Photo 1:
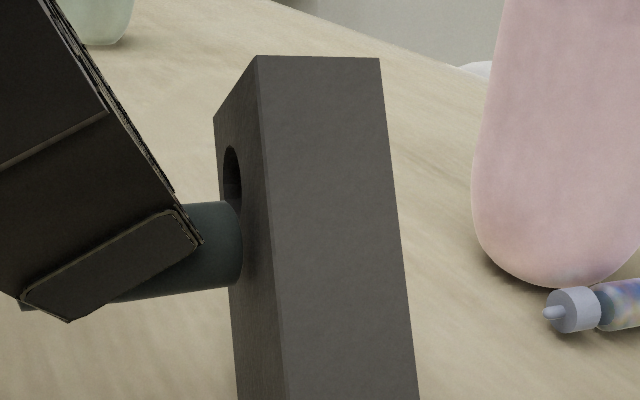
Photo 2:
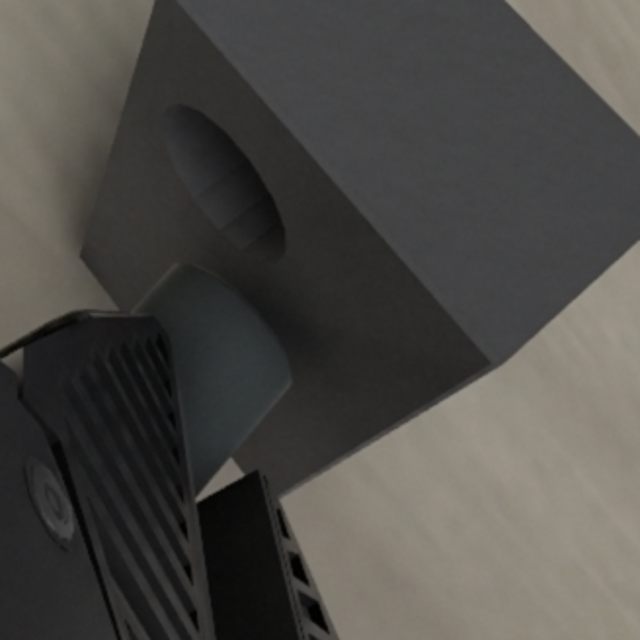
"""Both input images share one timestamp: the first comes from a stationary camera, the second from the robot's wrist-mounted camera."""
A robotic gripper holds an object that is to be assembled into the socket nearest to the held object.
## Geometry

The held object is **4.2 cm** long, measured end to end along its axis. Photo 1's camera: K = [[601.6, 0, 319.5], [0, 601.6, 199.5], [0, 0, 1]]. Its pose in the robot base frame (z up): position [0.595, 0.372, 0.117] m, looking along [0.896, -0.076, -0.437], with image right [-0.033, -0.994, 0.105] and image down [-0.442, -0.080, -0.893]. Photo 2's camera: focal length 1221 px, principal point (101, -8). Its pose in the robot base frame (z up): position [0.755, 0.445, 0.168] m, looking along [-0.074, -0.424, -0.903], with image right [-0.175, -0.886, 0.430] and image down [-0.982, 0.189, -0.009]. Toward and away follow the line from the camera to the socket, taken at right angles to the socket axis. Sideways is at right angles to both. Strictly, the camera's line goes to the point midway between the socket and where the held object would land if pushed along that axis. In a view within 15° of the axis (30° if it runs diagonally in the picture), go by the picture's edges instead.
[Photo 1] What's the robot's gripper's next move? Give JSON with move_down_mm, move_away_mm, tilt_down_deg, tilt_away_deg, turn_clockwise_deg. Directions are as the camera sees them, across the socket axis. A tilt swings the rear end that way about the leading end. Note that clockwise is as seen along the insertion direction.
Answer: {"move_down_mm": -12.7, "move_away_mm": 12.0, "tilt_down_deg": -1, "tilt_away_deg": 6, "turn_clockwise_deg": 0}
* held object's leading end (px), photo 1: (231, 242)
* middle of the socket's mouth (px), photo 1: (231, 186)
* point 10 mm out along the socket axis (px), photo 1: (188, 188)
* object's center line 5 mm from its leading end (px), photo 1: (208, 245)
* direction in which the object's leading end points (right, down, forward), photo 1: [0.89, -0.08, 0.46]
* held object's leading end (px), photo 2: (235, 320)
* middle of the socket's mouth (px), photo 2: (221, 183)
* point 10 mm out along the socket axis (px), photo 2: (148, 236)
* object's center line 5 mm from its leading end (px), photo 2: (204, 351)
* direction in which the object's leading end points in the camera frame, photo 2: [0.72, -0.58, 0.39]
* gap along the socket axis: 3.6 mm
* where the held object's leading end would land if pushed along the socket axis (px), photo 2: (259, 301)
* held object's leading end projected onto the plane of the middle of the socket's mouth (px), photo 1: (247, 241)
